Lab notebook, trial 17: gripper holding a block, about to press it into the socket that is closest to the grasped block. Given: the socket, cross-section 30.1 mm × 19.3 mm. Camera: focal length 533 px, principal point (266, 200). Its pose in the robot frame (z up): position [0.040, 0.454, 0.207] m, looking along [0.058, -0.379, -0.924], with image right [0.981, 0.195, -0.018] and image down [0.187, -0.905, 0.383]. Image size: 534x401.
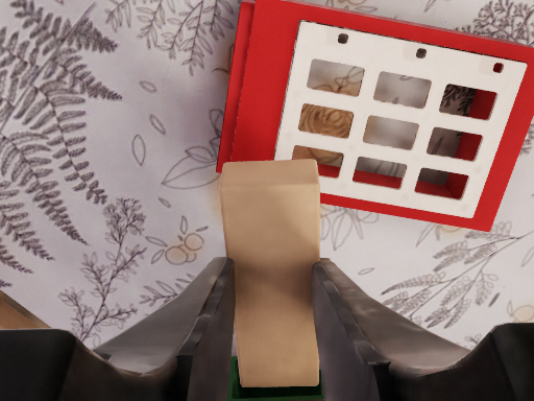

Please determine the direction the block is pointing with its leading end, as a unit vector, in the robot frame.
[0.24, -0.96, -0.16]
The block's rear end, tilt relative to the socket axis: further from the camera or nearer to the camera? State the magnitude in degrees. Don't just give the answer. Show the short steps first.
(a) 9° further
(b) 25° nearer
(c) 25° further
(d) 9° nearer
Leading end at (279, 370)
50 mm back along its center line: (273, 249)
If it were straight, that would be at (270, 235)
The difference has a component of 12.7 px nearer to the camera
At about 1.56 px/mm, that's 12.7 / 1.56 = 8.1 mm
Its rear end leans asin(8.1 / 50) = 9° that way, so its leading end points further from the camera
Answer: d
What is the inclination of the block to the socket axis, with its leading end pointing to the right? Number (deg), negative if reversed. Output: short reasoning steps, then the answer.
Leading end at (279, 370)
50 mm back along its center line: (273, 249)
If it were straight, that would be at (270, 235)
The difference has a component of 2.0 px to the right
At about 3.44 px/mm, that's 2.0 / 3.44 = 0.6 mm
Its rear end leans asin(0.6 / 50) = 1° that way, so its leading end points to the left
Answer: -1
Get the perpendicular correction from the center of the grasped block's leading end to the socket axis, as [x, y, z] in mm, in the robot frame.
[-0.7, -0.2, -0.3]
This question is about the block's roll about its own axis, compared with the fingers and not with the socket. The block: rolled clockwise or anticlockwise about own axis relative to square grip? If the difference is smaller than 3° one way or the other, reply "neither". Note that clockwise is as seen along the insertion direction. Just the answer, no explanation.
neither
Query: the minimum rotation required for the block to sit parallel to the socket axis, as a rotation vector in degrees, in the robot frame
[-9, -2, 1]
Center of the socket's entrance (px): (278, 376)
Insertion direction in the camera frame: [0.07, 0.92, 0.38]
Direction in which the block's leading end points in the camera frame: [0.05, 0.85, 0.53]
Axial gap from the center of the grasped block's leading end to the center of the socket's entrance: 2.8 mm
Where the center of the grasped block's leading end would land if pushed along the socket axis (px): (280, 376)
